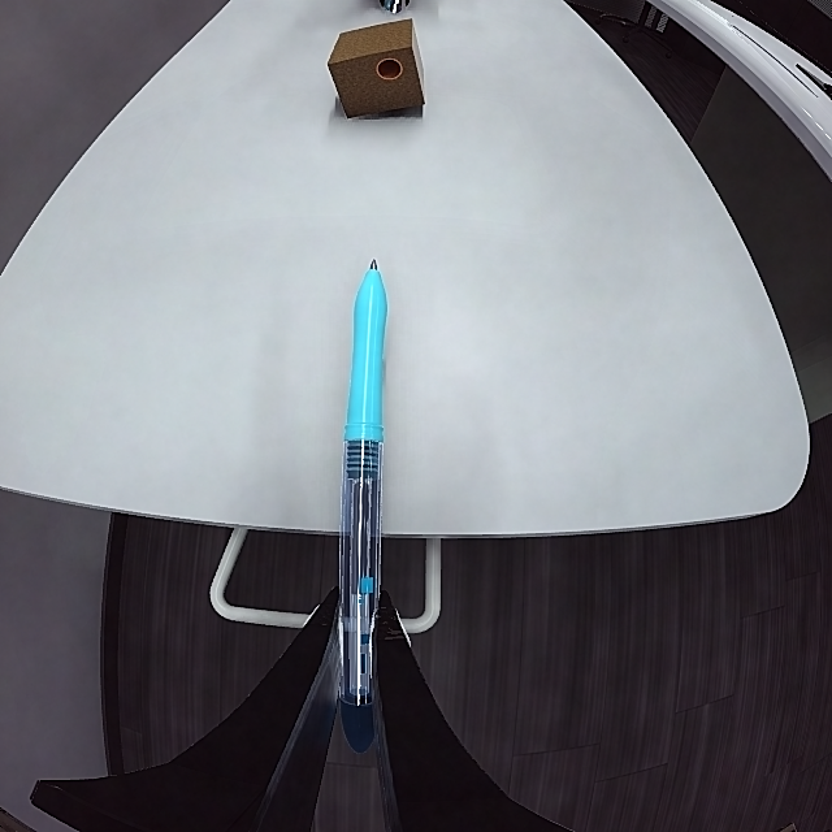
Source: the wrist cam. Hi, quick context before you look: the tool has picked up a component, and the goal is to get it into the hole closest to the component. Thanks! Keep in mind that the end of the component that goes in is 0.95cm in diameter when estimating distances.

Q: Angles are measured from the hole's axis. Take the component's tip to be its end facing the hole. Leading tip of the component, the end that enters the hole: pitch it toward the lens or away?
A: Away
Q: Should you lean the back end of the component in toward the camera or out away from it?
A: toward
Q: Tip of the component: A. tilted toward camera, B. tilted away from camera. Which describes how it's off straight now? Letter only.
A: A
